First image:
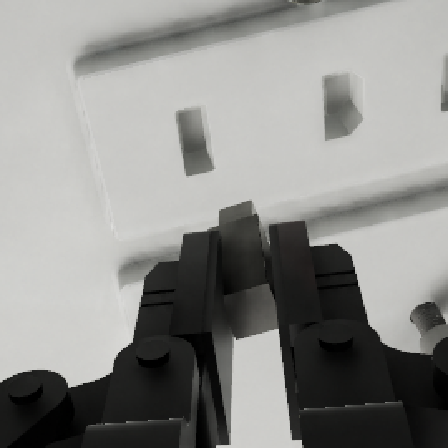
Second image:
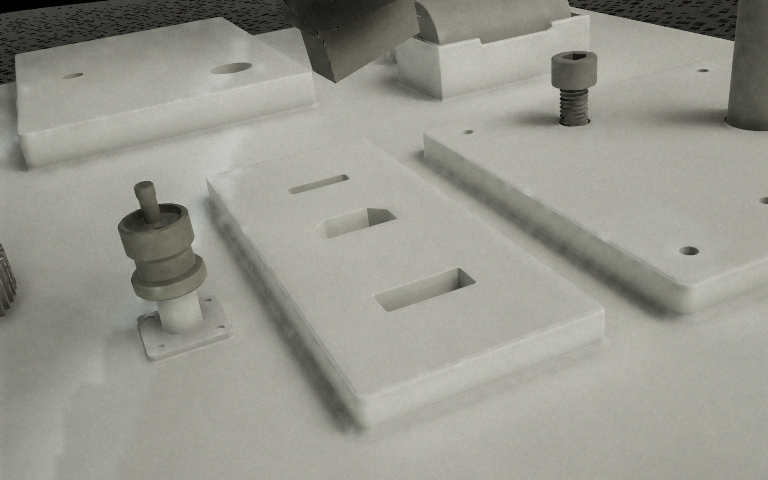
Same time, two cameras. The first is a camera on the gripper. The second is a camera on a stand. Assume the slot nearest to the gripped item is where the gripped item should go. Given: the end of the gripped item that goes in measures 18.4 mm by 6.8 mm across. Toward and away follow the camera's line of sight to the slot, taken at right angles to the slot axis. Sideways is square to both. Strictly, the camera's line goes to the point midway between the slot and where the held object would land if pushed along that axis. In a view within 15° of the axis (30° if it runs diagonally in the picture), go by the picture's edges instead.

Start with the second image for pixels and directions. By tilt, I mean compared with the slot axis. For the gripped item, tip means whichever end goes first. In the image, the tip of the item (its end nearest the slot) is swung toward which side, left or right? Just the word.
right
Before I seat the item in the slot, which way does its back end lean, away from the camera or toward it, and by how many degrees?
Toward the camera, by 16 degrees.
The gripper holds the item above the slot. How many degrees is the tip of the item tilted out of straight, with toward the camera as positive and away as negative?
-16°
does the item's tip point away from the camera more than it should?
yes
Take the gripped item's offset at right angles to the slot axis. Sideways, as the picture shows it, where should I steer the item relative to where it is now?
Further right
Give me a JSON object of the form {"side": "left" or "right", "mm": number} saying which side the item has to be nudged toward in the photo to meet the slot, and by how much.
{"side": "right", "mm": 6}
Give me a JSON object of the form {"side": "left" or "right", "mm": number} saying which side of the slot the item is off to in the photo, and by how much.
{"side": "left", "mm": 6}
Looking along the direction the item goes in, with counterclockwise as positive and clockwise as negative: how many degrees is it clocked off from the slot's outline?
12°
